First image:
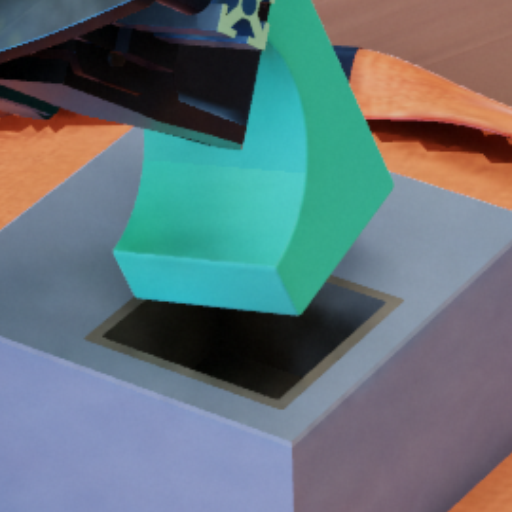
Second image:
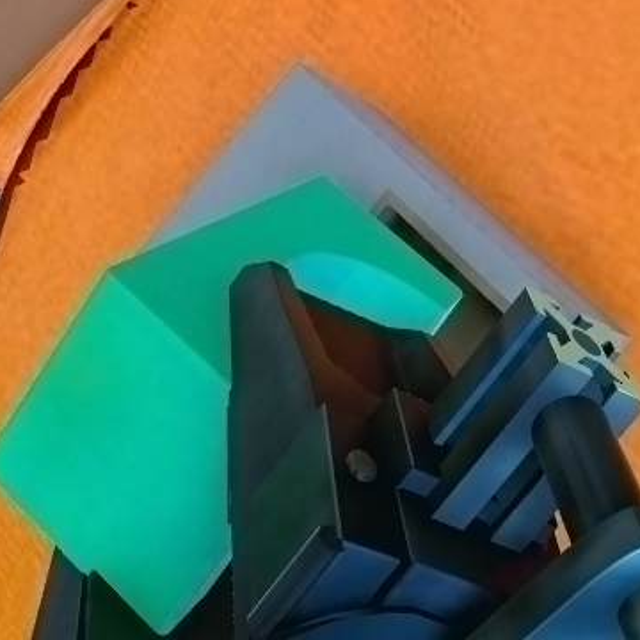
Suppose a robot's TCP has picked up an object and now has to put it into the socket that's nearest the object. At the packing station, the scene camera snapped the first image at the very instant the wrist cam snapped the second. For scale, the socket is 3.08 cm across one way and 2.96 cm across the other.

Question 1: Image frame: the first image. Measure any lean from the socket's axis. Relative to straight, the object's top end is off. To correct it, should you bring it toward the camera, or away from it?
away
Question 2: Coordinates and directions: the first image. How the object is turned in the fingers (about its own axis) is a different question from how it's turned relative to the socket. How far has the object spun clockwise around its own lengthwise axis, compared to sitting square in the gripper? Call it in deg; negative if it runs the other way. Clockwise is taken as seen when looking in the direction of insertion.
-1
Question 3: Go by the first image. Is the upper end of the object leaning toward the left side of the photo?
Yes
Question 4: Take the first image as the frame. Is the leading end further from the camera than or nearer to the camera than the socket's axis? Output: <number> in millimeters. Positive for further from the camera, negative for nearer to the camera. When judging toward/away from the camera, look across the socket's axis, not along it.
4.8
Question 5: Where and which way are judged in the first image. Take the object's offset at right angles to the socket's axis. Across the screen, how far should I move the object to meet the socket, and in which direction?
3.4 mm to the left
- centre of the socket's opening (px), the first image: [244, 319]
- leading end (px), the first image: [266, 243]
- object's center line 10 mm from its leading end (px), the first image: [241, 192]
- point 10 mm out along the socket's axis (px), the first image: [243, 262]
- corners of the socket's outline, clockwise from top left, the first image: [100, 336], [213, 243], [387, 302], [278, 400]
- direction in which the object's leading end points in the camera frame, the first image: [0.35, 0.75, 0.56]
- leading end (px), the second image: [340, 304]
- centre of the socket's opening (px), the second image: [388, 334]
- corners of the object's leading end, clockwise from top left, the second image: [322, 172], [465, 292], [358, 436], [225, 314]
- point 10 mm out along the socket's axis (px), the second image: [364, 330]
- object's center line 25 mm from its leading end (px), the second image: [270, 354]
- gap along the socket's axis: 10.0 mm
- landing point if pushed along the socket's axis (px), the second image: [365, 309]
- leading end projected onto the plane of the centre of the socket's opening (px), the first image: [267, 300]
